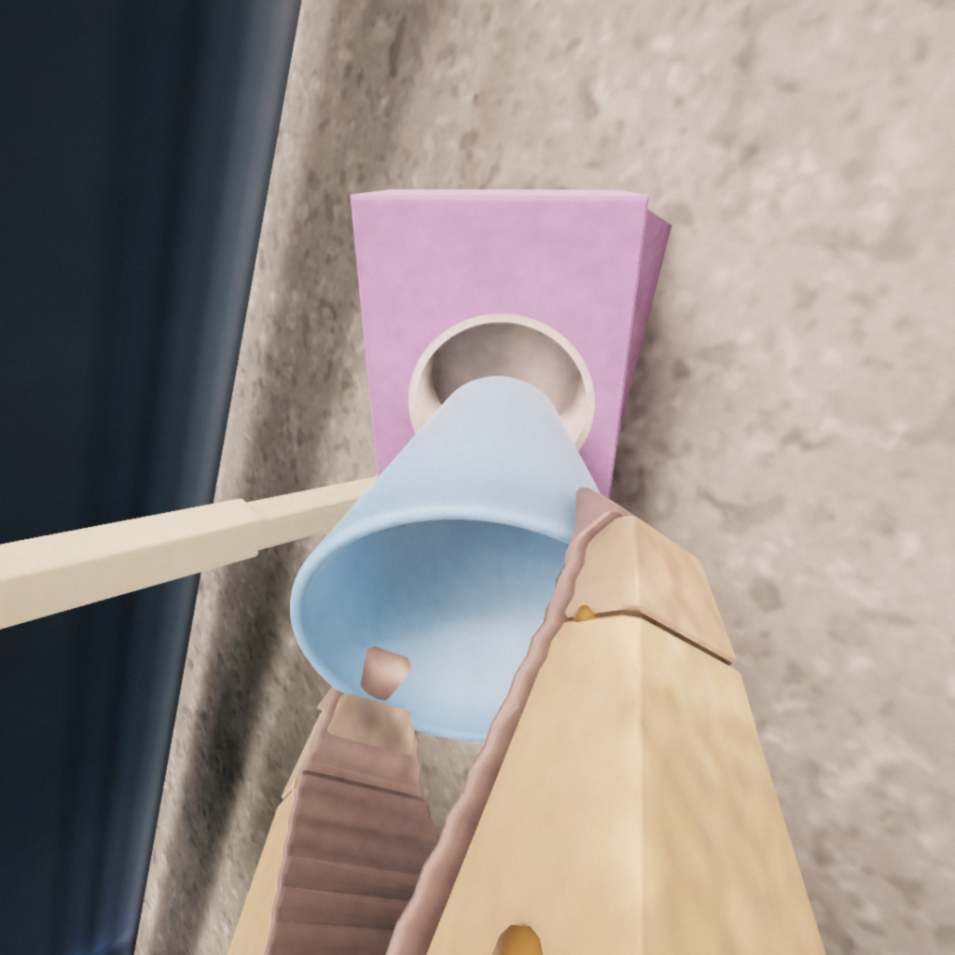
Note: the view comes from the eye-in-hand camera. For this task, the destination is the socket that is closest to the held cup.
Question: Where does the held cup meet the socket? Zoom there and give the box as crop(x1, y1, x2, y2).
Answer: crop(210, 190, 770, 750)
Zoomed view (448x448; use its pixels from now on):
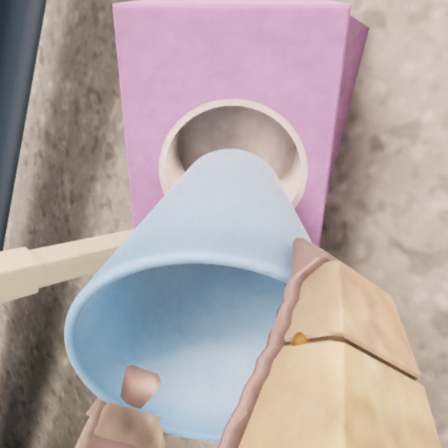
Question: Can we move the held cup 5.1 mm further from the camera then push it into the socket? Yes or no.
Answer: No. That move goes the wrong way. Swing the held cup's back end 9 deg nearer to the camera, pivoting on its leading end. Shift the held cup 5.1 mm nearer to the camera. Then guide it straight in.
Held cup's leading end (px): (231, 189)
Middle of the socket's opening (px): (232, 174)
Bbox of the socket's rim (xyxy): [165, 105, 301, 234]
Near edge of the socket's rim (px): (239, 106)
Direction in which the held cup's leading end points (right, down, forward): [0.10, -0.61, 0.78]
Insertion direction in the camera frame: [0.08, -0.48, 0.88]
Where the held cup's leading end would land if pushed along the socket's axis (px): (231, 185)
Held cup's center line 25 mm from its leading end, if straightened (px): (228, 214)
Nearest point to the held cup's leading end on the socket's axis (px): (231, 178)
